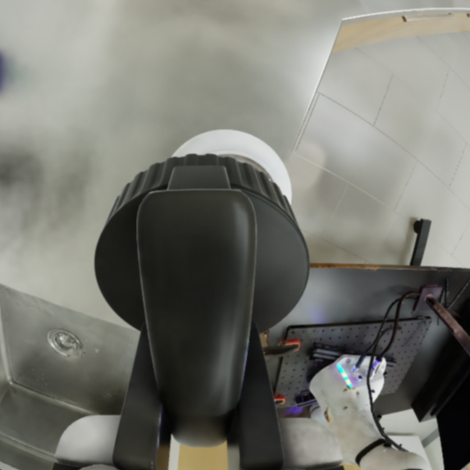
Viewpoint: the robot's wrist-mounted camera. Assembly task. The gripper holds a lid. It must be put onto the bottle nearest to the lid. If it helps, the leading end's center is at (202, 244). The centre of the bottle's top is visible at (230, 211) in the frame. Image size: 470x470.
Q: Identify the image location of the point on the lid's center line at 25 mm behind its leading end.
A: (201, 293)
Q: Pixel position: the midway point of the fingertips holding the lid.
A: (201, 350)
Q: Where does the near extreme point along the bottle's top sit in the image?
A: (224, 159)
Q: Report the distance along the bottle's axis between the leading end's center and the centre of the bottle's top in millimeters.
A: 57 mm
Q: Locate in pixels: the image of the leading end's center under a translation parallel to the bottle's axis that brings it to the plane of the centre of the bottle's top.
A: (203, 205)
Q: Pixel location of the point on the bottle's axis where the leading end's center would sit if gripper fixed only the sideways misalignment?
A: (242, 253)
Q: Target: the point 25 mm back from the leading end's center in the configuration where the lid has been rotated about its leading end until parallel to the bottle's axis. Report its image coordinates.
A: (200, 277)
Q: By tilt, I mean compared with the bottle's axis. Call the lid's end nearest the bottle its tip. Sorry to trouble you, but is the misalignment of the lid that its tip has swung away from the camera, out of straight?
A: No
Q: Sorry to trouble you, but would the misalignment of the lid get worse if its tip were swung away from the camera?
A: No
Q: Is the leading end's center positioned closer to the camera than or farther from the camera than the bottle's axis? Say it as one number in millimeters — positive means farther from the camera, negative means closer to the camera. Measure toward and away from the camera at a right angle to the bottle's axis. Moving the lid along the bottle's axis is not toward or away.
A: -5
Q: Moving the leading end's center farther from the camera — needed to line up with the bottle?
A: yes
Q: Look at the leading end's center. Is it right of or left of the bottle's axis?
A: left
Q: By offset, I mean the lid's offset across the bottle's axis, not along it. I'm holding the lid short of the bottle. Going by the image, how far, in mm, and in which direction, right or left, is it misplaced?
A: 14 mm, left
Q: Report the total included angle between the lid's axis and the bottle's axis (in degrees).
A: 13
